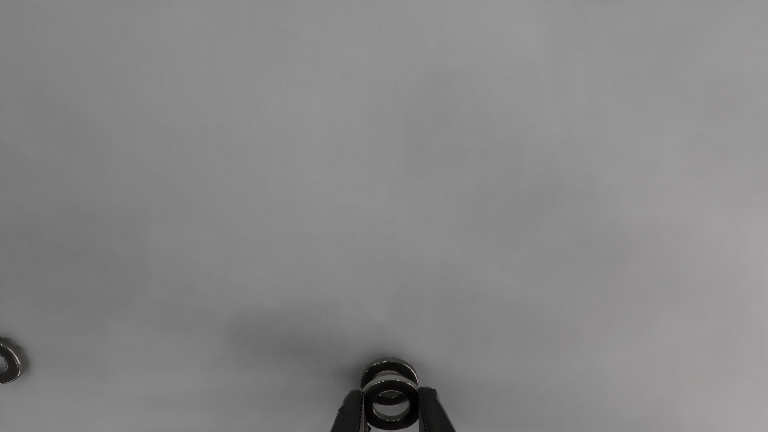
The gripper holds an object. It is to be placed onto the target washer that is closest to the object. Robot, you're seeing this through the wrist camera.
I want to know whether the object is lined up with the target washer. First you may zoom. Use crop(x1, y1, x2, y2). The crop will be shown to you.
crop(330, 312, 450, 432)
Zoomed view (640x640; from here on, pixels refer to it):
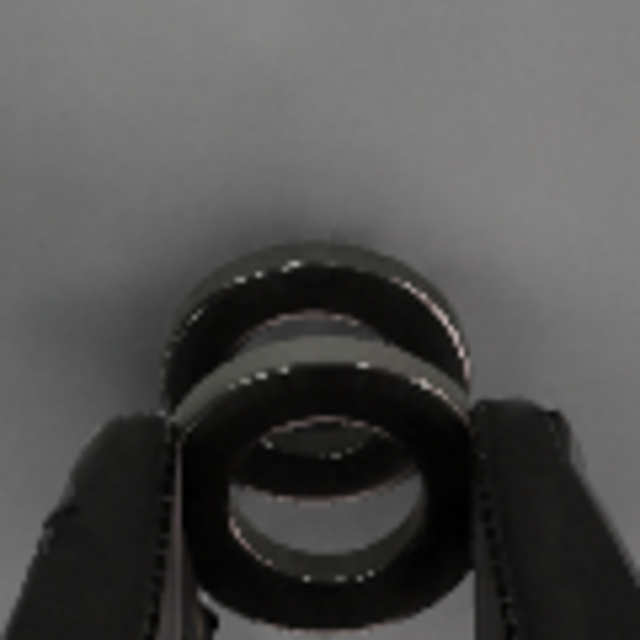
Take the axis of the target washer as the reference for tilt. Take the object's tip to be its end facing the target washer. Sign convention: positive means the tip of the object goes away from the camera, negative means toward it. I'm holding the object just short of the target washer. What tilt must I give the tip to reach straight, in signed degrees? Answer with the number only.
-3
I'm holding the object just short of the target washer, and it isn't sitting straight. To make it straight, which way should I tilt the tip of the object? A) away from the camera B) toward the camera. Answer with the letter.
B
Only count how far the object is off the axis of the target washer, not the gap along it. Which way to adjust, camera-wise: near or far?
Far.
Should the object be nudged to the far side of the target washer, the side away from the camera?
Yes
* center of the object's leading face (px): (326, 475)
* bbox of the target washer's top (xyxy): [157, 264, 472, 508]
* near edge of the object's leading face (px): (324, 333)
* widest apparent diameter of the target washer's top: 316 px
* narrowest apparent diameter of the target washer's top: 244 px
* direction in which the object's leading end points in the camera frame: [0.00, -0.26, 0.97]
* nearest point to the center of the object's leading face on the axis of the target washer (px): (316, 503)
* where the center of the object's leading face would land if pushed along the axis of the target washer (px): (324, 364)
